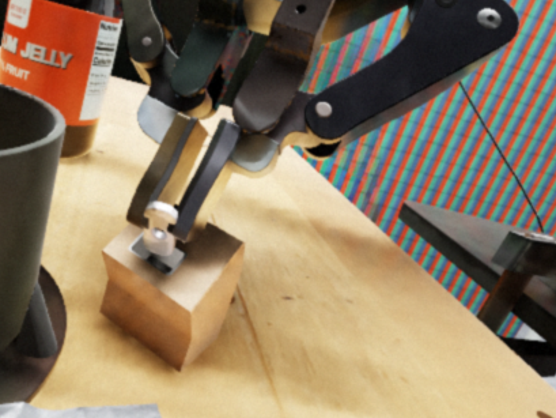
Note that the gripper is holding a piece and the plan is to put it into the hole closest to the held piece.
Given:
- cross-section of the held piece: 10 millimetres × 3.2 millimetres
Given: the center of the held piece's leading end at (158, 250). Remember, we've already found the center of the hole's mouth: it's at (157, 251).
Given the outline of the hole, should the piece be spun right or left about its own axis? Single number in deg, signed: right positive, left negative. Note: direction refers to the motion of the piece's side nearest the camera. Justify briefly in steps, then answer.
Across its leading end, its midline runs from (147, 247) to (170, 254)
Matched to the hole, that would run from (149, 244) to (168, 257)
So it's rolled about 19° right
So: -19

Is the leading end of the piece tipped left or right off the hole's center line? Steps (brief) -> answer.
Leading end at (158, 250)
20 mm back along its center line: (161, 214)
If it were straight, that would be at (154, 211)
The difference has a component of 6.6 px right
At about 3.42 px/mm, that's 6.6 / 3.42 = 1.9 mm
Its tail end leans asin(1.9 / 20) = 5° that way, so its leading end points left
So: Left

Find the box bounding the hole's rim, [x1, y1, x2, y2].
[129, 230, 185, 274]

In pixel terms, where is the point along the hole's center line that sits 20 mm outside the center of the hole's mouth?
(153, 212)

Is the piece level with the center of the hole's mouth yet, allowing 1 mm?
Yes
